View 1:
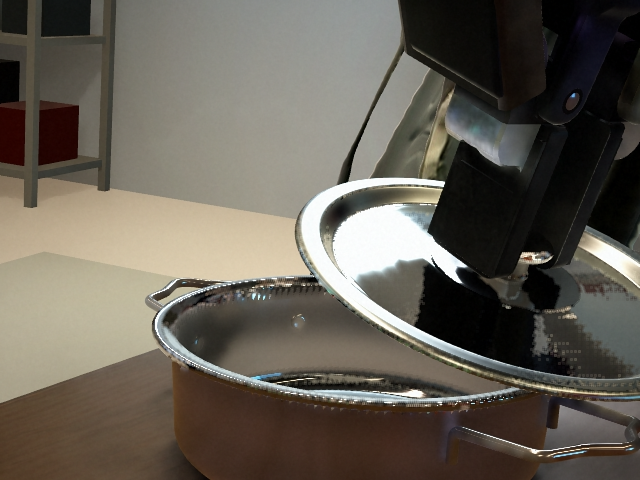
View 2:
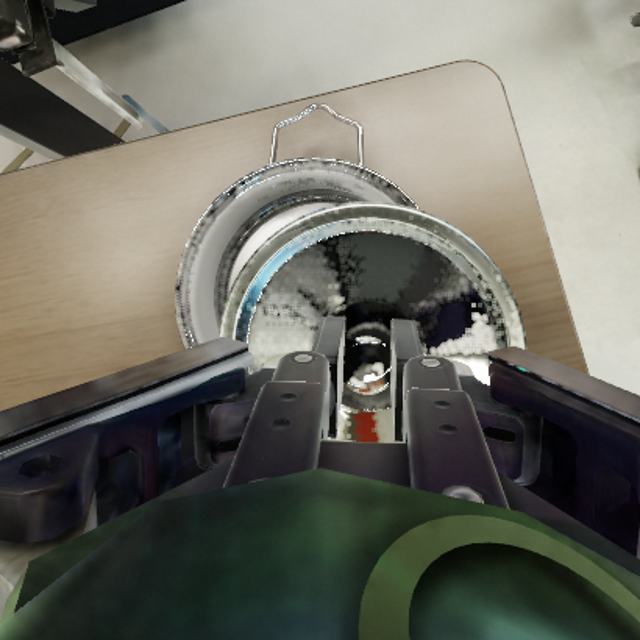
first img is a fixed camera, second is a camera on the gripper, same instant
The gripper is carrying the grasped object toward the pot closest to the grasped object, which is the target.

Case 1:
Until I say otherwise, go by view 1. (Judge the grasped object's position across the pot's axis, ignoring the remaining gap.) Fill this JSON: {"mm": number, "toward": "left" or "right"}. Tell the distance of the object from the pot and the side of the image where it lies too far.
{"mm": 30.4, "toward": "right"}

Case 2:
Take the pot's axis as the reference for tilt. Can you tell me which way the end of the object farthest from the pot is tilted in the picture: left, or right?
Right

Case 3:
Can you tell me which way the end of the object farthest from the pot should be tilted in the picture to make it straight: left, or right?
Left

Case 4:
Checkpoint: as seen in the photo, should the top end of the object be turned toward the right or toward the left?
left

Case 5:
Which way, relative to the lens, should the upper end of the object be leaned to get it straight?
Away from the lens

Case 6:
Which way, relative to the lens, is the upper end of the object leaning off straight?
Toward the lens

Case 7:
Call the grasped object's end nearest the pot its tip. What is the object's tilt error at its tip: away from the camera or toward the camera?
The tip is off by 11° away from the camera.

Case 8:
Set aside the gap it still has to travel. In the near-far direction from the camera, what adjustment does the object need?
Move it nearer the camera.

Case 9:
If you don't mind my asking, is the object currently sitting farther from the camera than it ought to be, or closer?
farther
